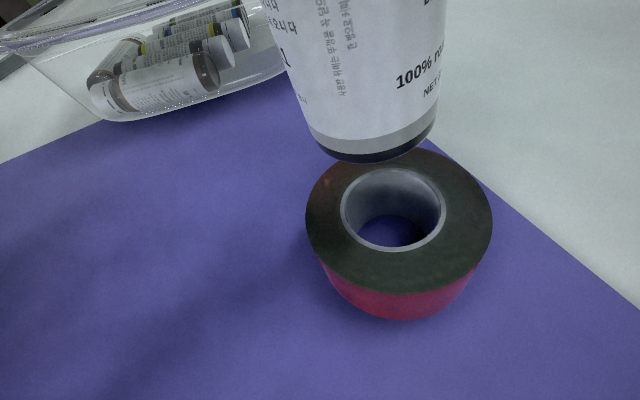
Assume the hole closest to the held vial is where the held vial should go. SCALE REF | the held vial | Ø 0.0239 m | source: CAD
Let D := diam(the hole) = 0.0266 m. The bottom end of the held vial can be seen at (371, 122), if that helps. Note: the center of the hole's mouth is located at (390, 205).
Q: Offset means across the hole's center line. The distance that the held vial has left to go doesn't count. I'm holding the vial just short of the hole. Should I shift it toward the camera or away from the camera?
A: I should shift it away from the camera.

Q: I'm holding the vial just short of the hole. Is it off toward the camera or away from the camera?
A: It's off toward the camera.

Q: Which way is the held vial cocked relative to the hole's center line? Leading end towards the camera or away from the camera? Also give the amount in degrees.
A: Away, 2°
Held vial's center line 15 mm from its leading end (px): (360, 47)
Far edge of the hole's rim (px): (389, 170)
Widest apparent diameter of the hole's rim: 94 px
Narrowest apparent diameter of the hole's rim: 75 px
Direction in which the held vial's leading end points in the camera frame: [0.27, 0.55, 0.79]
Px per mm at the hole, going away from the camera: 2.8
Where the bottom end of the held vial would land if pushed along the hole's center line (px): (376, 213)
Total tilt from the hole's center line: 5°
